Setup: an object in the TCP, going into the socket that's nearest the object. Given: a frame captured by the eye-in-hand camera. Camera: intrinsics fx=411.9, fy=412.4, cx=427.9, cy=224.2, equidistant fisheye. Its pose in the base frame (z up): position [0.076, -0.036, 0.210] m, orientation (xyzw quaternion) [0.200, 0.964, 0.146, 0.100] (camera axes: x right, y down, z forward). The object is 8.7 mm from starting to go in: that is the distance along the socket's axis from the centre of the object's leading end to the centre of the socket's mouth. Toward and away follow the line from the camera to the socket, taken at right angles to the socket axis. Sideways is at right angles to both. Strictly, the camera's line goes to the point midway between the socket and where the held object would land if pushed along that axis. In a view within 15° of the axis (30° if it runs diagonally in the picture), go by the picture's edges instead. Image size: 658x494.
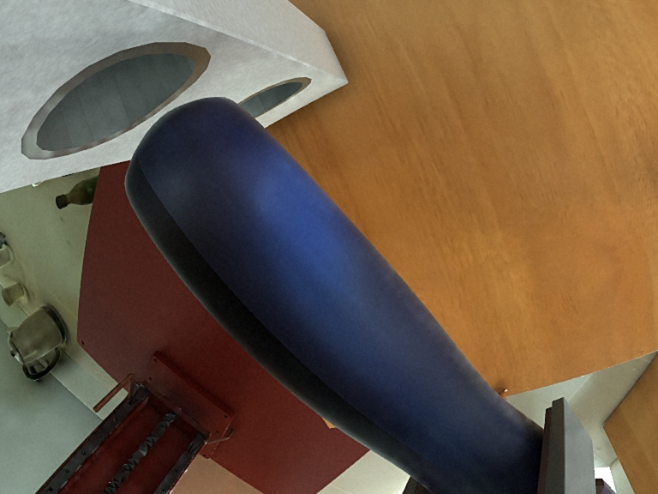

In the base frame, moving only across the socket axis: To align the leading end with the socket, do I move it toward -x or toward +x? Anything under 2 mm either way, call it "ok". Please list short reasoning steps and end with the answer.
Move to the right ≈ -7.3 mm, along [-0.71, 0.00, -0.70]
Move away from the viewer ≈ 0.1 mm, along [0.70, 0.00, -0.71]
x: -7.3 × -0.71 + 0.1 × 0.7 = 5.3 mm
=> +x
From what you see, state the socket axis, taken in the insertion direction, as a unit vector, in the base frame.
[0.00, -1.00, 0.00]
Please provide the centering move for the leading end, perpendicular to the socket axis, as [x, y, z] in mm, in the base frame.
[5.2, 0.0, 5.1]
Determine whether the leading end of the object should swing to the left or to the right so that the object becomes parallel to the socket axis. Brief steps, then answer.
Leading end at x=163, y=127
50 mm back along its center line: x=331, y=320
If it were straight, that would be at x=285, y=352
The difference has a component of 54.5 px to the right
At about 4.86 px/mm, that's 54.5 / 4.86 = 11.2 mm
Its rear end leans asin(11.2 / 50) = 13° that way, so its leading end points to the left
=> Right
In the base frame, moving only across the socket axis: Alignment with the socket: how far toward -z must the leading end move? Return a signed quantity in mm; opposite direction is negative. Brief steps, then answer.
Move to the right ≈ -7.3 mm, along [-0.71, 0.00, -0.70]
Move away from the viewer ≈ 0.1 mm, along [0.70, 0.00, -0.71]
z: -7.3 × -0.7 + 0.1 × -0.71 = 5.0 mm
=> -5.0
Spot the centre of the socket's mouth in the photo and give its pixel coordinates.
x=115, y=104
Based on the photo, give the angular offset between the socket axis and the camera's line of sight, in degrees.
70°
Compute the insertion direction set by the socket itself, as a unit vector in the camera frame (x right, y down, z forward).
[-0.42, -0.88, -0.24]
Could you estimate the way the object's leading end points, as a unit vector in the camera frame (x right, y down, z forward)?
[-0.61, -0.74, -0.28]
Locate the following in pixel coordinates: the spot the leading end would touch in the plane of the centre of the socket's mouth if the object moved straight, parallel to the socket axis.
x=148, y=88
